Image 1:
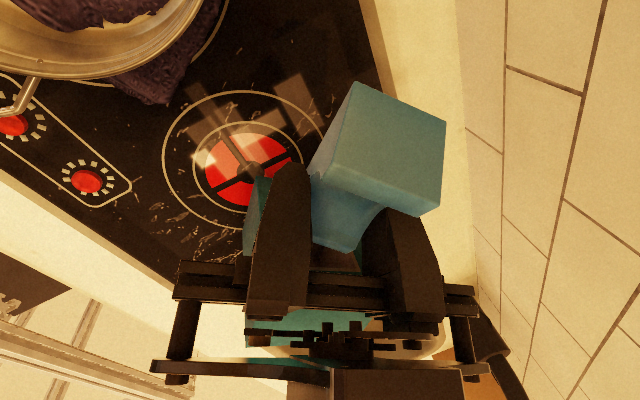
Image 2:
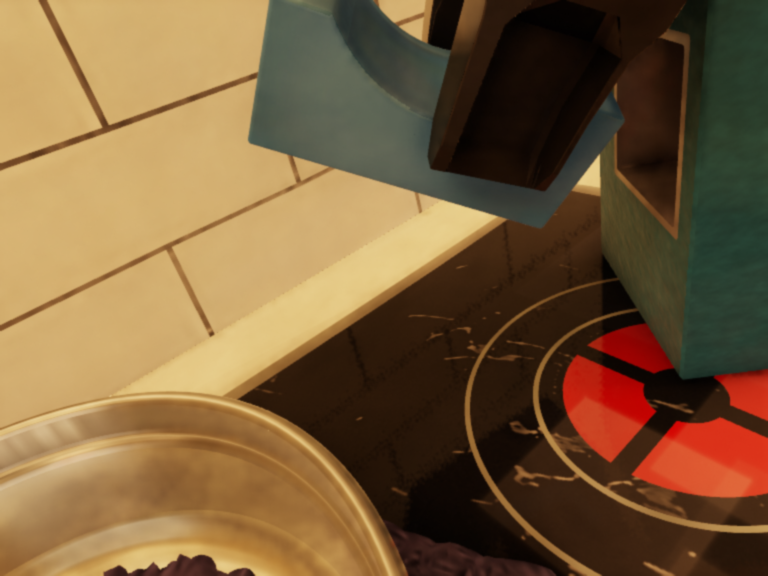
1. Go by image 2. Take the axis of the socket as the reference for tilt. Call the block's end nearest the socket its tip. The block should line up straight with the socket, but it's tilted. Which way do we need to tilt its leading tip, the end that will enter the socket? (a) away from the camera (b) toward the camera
b

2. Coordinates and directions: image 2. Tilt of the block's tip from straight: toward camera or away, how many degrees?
Away, 18°

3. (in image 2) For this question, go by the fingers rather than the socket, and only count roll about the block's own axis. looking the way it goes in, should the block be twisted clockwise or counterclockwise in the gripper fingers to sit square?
counterclockwise

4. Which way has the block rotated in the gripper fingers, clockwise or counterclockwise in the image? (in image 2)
Clockwise

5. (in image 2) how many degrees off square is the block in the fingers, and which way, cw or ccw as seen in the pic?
12° cw

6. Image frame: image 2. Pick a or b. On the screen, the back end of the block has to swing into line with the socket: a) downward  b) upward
a

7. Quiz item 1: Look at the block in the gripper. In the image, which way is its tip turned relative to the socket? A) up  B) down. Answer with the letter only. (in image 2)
B

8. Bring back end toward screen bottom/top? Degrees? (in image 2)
Toward screen bottom, 27°

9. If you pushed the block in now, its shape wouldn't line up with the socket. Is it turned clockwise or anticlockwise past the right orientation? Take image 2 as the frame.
It's turned clockwise past it.

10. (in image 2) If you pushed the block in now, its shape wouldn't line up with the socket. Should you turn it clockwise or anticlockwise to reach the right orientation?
Turn it anticlockwise.

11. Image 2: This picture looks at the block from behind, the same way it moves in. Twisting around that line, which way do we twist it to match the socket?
Counterclockwise.
